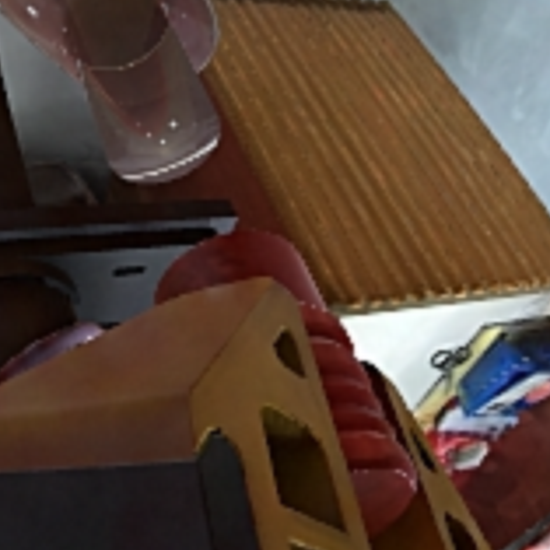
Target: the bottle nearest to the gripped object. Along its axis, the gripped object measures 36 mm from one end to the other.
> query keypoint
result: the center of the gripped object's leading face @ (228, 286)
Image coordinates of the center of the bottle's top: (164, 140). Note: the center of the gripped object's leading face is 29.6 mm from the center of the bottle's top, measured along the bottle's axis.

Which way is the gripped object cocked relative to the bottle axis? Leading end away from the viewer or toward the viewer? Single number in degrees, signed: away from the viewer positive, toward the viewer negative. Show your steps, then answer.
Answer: If it were straight, the gripped object would be seen about 57° from end-on
It's seen about 49° from end-on
Its rear end leans 57 - 49 = 8° toward the viewer, so its leading end points away from the viewer
Answer: 8
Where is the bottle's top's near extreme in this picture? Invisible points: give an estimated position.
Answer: (146, 100)
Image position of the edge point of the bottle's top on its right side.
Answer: (219, 117)
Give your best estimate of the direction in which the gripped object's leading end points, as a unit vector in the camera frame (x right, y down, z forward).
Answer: [-0.29, -0.71, 0.64]
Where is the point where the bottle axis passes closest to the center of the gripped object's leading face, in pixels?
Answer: (226, 289)
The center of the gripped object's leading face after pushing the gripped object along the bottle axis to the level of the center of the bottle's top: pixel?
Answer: (165, 138)
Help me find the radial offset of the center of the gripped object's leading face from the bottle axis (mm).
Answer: 0.5
